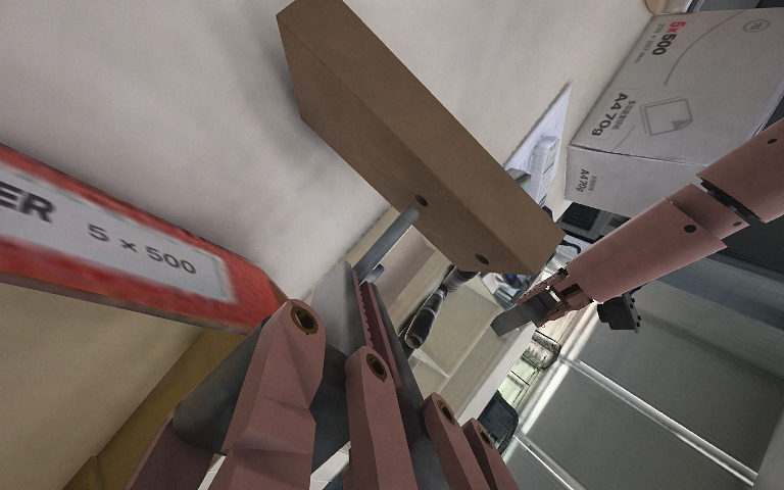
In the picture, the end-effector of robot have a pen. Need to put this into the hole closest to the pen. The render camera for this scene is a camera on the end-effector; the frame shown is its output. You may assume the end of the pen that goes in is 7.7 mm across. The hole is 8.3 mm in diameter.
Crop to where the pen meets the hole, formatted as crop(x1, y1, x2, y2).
crop(360, 170, 470, 280)
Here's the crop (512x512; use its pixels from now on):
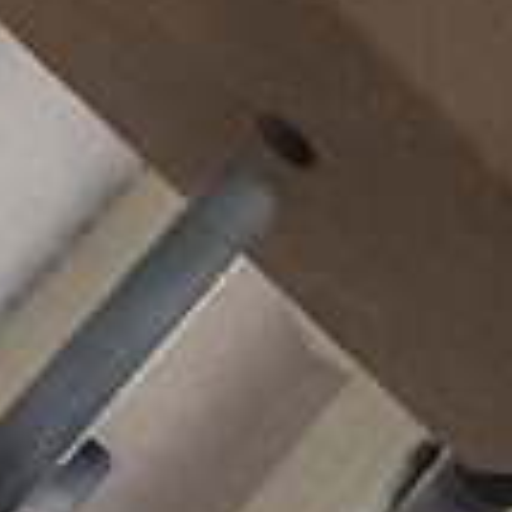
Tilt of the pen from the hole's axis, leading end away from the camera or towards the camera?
towards
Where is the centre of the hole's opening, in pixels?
(286, 141)
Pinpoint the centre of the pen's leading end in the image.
(252, 184)
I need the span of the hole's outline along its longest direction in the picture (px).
80
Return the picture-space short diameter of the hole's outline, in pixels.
31
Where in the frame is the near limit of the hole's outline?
(297, 129)
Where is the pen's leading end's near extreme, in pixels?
(259, 176)
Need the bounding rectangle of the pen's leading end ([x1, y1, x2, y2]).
[224, 158, 281, 210]
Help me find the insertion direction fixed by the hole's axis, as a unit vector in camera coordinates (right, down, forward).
[0.65, -0.73, 0.19]
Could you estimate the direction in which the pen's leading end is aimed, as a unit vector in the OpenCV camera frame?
[0.66, -0.75, 0.11]
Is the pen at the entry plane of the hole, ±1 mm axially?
no
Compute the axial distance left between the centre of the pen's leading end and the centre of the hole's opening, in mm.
6.2
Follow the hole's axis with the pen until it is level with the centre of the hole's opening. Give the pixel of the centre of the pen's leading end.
(290, 143)
